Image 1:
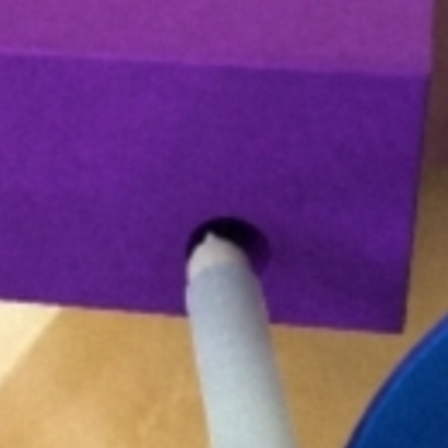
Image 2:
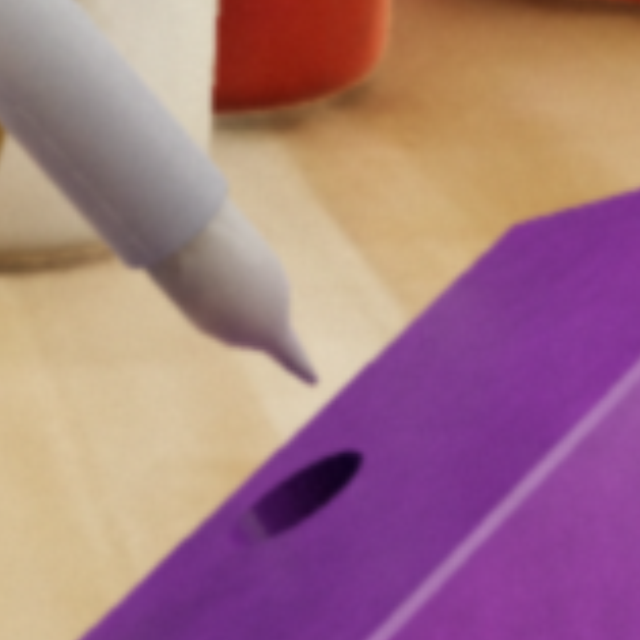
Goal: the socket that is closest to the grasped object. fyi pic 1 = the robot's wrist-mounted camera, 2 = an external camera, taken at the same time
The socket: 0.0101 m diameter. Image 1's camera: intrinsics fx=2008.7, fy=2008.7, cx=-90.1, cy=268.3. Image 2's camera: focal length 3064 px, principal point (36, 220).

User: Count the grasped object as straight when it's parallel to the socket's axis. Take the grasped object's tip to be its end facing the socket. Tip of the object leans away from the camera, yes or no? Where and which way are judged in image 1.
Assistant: Yes
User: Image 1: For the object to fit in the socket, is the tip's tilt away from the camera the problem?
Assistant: Yes
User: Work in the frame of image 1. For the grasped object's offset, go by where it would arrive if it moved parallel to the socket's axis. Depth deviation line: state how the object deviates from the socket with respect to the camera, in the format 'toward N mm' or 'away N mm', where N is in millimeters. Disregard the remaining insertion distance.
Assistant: toward 6.6 mm
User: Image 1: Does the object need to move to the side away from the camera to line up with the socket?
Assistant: Yes
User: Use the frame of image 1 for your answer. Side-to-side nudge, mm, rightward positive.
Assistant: 2.3 mm
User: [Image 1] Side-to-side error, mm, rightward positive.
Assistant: -2.3 mm
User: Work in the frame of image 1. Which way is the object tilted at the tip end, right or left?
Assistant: Left
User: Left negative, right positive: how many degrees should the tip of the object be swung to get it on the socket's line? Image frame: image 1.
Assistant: 10°
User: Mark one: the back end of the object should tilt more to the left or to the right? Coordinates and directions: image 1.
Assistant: left
